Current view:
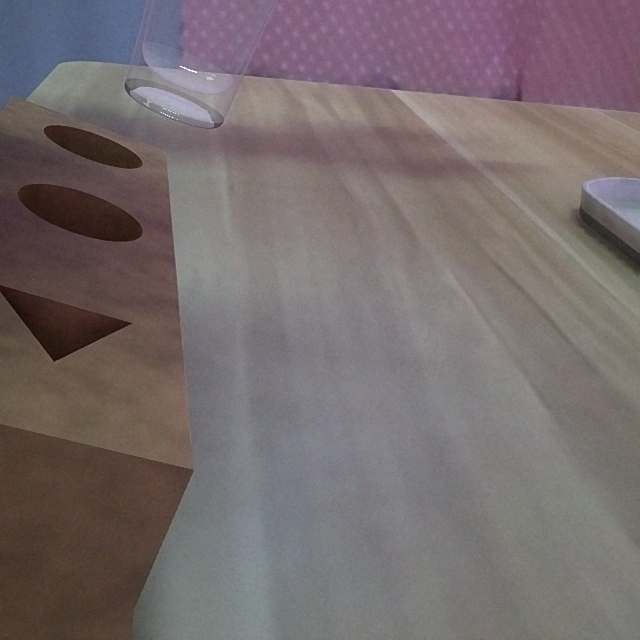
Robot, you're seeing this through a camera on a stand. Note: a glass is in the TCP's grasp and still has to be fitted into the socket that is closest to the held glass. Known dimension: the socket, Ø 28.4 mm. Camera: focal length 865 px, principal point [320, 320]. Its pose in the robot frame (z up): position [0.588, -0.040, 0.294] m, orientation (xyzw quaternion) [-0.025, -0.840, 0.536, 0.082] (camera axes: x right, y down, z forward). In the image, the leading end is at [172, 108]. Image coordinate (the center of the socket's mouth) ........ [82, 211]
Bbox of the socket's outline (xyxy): [18, 183, 142, 241]
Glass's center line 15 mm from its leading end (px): [194, 47]
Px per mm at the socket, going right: 4.6
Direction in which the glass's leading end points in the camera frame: [-0.39, 0.84, 0.37]

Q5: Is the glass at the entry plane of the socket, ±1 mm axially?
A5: No
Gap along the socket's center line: 27 mm
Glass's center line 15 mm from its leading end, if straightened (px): [194, 46]
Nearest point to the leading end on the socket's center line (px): [118, 101]
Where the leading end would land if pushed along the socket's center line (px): [136, 211]

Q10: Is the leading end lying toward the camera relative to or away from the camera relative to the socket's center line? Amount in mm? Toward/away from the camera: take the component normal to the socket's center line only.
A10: 14 mm away

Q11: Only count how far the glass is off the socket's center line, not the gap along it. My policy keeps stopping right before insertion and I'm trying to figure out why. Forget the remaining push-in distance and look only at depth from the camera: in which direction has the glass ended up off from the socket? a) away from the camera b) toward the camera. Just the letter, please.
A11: a

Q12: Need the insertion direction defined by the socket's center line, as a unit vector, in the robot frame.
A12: [0.29, 0.00, -0.96]

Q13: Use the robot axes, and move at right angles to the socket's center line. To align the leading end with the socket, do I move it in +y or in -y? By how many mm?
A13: 13 mm +y

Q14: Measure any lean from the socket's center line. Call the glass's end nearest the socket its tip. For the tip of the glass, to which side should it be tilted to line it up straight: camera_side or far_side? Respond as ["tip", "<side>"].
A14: ["tip", "camera_side"]

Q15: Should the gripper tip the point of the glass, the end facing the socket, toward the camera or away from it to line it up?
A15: Toward the camera

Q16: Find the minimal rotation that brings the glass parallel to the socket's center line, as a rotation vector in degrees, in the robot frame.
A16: [1, 0, 0]

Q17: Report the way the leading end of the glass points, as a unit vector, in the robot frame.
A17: [0.29, -0.03, -0.96]

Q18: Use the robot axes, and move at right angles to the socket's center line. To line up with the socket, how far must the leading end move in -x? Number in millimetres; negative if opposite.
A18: -11
